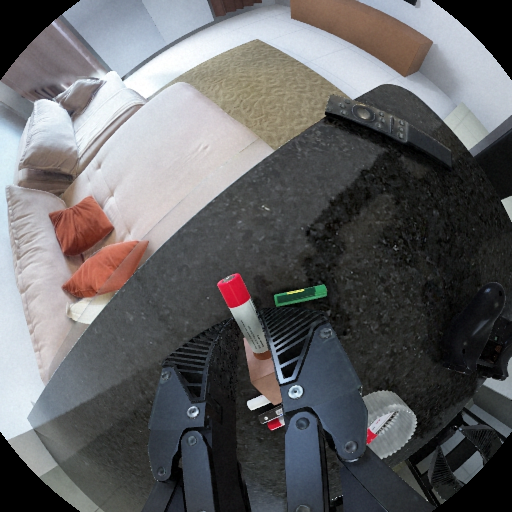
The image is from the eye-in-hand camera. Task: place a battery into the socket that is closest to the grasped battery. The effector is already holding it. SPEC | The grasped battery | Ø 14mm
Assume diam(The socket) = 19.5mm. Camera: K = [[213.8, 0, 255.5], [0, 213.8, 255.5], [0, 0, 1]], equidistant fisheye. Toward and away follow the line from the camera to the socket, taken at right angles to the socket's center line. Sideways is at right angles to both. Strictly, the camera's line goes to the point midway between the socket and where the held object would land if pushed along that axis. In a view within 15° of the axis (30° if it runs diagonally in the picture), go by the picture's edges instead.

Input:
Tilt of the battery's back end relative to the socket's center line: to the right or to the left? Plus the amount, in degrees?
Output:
right, 6 degrees
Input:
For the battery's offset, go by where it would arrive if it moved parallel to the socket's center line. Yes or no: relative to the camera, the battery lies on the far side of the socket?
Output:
Yes
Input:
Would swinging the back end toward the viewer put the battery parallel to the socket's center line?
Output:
yes
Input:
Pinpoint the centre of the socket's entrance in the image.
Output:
x=267, y=347
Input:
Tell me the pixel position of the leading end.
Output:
x=262, y=346
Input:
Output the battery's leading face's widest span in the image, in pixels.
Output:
22 px
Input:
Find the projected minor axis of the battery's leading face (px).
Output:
12 px
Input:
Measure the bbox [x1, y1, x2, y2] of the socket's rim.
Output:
[253, 336, 281, 359]
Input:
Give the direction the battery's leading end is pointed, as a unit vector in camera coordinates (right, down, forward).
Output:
[0.40, 0.90, 0.18]
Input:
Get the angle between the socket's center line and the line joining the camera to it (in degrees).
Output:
48 degrees
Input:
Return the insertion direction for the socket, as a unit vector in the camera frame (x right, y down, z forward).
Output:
[0.45, 0.83, 0.34]
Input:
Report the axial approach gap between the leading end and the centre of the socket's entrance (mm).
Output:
1.6 mm
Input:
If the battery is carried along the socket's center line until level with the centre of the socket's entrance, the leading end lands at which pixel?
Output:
x=263, y=347
